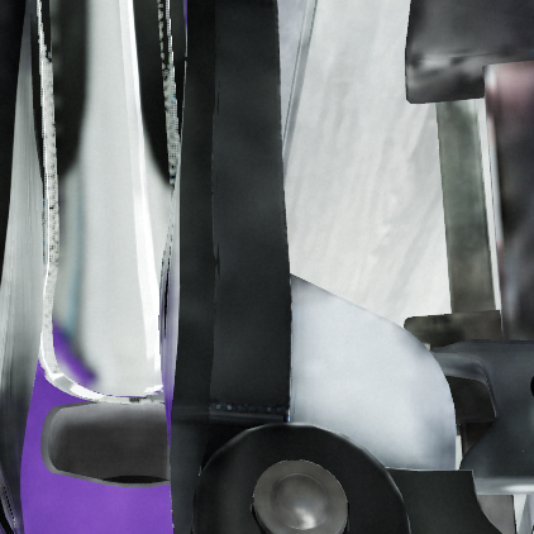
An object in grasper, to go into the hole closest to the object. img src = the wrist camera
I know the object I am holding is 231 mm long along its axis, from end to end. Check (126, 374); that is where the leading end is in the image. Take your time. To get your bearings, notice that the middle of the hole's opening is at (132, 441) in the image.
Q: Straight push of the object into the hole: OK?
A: Yes. It's lined up and straight, so guide it straight in.
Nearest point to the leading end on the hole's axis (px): (126, 373)
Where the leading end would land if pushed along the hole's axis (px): (132, 442)
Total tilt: 2°
